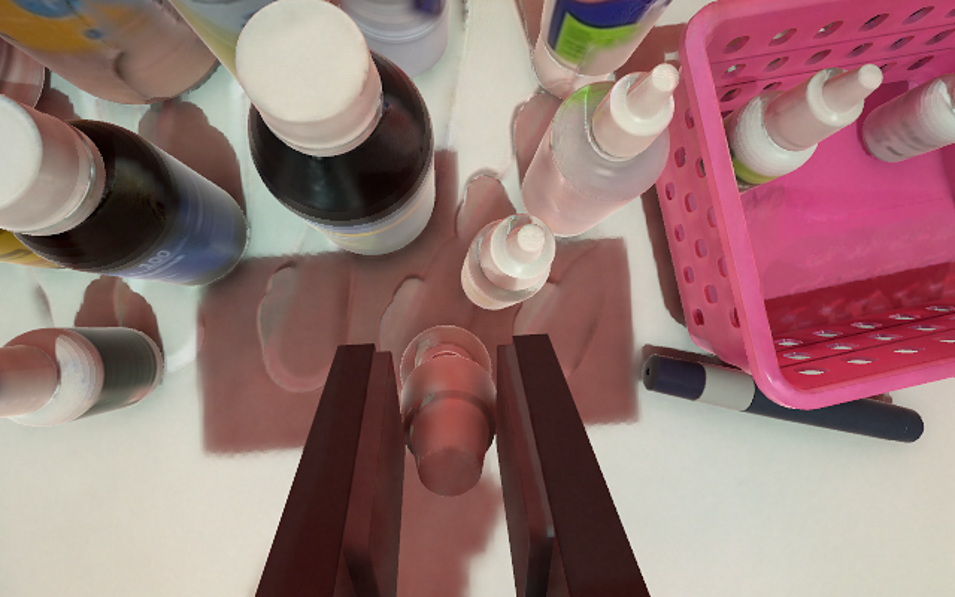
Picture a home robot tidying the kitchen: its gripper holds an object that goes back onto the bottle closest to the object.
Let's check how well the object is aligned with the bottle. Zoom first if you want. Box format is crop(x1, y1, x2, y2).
crop(360, 310, 530, 480)
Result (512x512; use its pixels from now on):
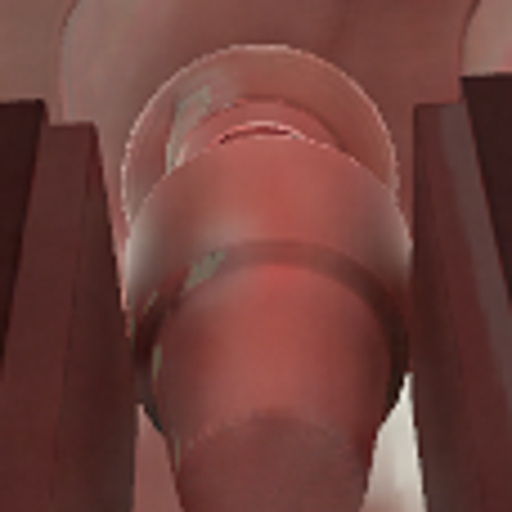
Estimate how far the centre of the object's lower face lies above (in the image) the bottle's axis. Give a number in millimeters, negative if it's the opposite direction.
-0.3
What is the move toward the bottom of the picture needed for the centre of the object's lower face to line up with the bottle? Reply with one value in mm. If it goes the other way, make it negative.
-0.3
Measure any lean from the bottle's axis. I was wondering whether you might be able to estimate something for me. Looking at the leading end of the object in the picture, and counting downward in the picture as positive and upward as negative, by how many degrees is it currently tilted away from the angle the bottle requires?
-21°
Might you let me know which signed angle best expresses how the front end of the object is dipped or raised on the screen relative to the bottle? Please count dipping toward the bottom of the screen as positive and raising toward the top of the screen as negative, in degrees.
-21°
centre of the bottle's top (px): x=261, y=203
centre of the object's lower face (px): x=269, y=261
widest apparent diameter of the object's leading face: 286 px
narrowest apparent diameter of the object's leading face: 251 px
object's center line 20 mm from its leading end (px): x=272, y=443
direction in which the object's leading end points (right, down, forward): [-0.07, -0.31, 0.95]
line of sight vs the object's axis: 30°
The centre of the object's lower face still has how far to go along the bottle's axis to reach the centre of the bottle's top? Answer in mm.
Hard to tell from nearly end-on: probably 32 to 47 mm. A side view would settle it.
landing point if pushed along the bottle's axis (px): x=265, y=206
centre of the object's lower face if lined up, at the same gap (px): x=264, y=257
